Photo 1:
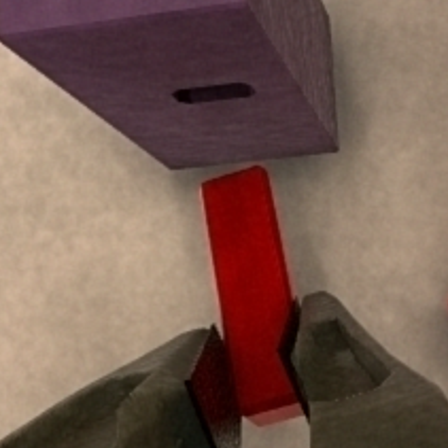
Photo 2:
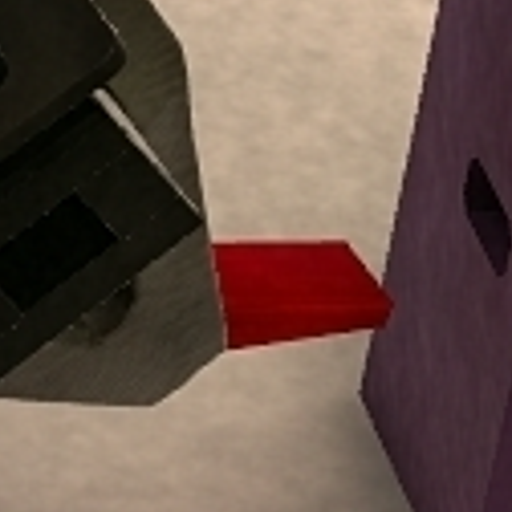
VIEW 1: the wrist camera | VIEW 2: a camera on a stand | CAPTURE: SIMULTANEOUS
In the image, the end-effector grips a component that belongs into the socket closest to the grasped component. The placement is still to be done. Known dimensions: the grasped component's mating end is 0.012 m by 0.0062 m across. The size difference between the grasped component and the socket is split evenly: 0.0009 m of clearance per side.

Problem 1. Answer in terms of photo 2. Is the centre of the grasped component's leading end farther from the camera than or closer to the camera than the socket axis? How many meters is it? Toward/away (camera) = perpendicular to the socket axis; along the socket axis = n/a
0.0044 m farther
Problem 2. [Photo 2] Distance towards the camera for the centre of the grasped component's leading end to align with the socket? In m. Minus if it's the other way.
0.0044
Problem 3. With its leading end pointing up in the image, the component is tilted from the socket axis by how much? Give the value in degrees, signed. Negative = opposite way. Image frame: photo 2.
-1.0
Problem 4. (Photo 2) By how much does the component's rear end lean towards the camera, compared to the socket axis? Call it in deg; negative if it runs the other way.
15.6
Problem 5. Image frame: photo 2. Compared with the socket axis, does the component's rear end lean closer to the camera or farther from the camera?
Closer
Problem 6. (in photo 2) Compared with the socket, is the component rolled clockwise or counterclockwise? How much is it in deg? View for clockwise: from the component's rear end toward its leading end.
1.7° counterclockwise
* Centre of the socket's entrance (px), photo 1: (213, 93)
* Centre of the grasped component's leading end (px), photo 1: (232, 174)
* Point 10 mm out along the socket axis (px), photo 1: (216, 151)
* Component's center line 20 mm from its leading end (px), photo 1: (254, 282)
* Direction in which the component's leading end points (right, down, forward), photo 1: [-0.19, -0.86, 0.46]
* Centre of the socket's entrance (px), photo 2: (487, 217)
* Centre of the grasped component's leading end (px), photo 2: (370, 284)
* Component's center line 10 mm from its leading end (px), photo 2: (293, 290)
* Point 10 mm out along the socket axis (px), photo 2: (399, 225)
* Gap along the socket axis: 0.0124 m
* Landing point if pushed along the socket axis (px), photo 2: (478, 273)
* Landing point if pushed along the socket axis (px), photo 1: (229, 105)
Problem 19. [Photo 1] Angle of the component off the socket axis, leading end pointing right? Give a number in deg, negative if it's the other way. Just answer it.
-7.6
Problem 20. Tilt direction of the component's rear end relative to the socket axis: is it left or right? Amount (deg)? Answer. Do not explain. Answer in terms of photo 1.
7.6° right
